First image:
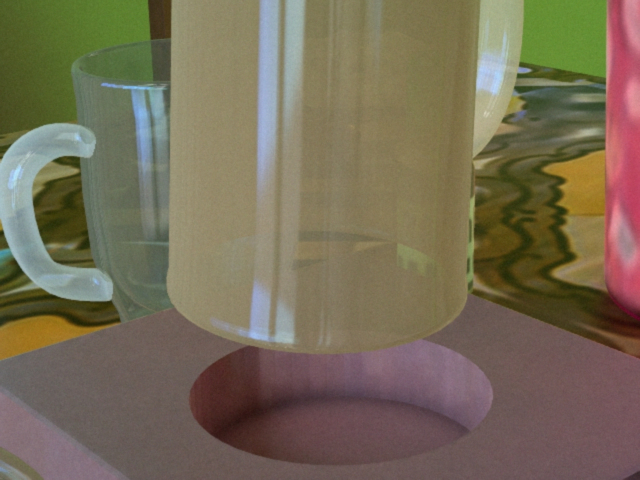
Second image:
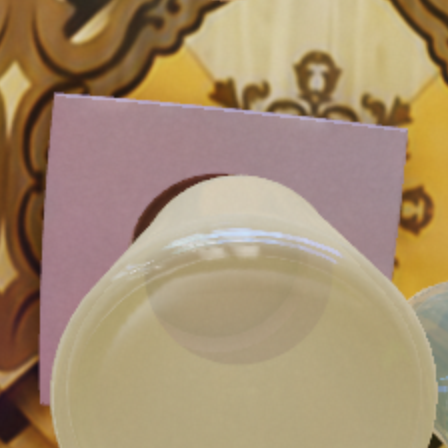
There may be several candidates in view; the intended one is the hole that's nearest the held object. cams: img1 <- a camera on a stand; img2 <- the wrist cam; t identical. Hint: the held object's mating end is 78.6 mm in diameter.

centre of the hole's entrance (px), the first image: [340, 390]
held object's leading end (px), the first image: [317, 285]
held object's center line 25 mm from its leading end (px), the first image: [319, 197]
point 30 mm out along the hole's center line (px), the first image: [338, 286]
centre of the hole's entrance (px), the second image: [218, 265]
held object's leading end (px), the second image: [238, 276]
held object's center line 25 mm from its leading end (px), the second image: [239, 290]
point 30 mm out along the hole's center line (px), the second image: [222, 280]
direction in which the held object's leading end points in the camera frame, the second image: [-0.03, -0.05, 1.00]
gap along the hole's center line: 28.8 mm
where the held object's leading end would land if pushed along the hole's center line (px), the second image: [232, 262]
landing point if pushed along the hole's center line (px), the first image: [319, 384]
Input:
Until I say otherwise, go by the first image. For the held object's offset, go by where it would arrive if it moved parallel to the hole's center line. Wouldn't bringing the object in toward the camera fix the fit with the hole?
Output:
Yes
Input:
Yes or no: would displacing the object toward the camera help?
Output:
Yes
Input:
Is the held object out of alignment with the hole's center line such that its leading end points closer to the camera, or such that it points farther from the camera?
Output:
farther
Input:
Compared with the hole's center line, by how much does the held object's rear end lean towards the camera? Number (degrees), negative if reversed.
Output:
3
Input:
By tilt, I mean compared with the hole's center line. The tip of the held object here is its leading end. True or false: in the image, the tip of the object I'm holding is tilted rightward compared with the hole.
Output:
False
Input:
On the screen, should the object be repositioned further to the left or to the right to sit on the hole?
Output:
It should be repositioned further to the right.
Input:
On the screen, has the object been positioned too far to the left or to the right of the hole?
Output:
It has been positioned too far to the left.
